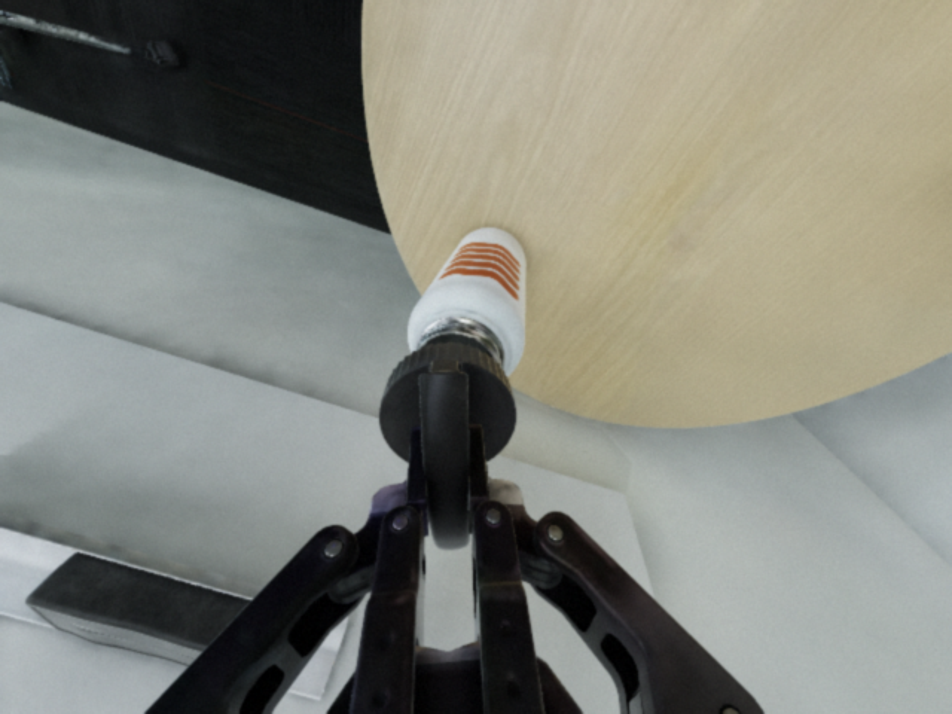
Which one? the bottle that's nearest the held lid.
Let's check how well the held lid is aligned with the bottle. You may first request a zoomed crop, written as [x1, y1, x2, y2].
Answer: [210, 250, 550, 590]
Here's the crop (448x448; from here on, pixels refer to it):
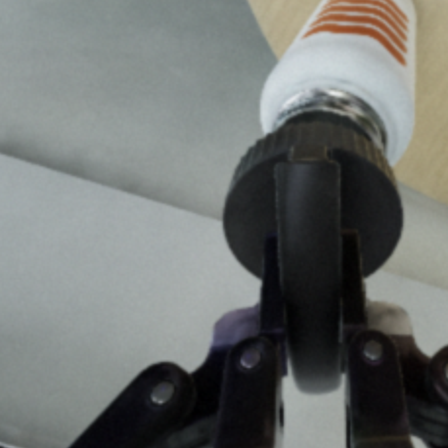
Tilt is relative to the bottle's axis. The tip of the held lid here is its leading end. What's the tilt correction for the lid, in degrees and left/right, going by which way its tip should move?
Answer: 9° right
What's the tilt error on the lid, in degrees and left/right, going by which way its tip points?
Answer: 9° left
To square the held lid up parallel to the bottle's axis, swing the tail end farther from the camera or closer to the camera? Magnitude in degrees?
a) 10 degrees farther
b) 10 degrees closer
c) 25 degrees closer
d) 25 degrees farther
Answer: a
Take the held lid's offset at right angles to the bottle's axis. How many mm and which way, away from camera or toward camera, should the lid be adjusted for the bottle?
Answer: 9.5 mm away from the camera.
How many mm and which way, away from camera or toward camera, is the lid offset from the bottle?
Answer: 9.5 mm toward the camera.
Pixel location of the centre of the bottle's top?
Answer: [324, 157]
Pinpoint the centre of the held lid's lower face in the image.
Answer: [314, 196]
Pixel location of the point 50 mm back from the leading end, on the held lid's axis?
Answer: [314, 285]
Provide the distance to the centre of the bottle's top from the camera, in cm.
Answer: 21.6 cm
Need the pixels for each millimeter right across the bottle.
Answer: 2.0
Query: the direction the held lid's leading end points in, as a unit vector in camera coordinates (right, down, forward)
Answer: [-0.07, -0.44, 0.90]
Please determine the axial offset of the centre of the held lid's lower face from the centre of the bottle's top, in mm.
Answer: 40.4 mm
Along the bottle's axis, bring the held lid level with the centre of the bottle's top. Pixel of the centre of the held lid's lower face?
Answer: [331, 143]
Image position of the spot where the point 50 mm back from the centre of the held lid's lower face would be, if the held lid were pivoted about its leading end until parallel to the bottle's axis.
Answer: [283, 298]
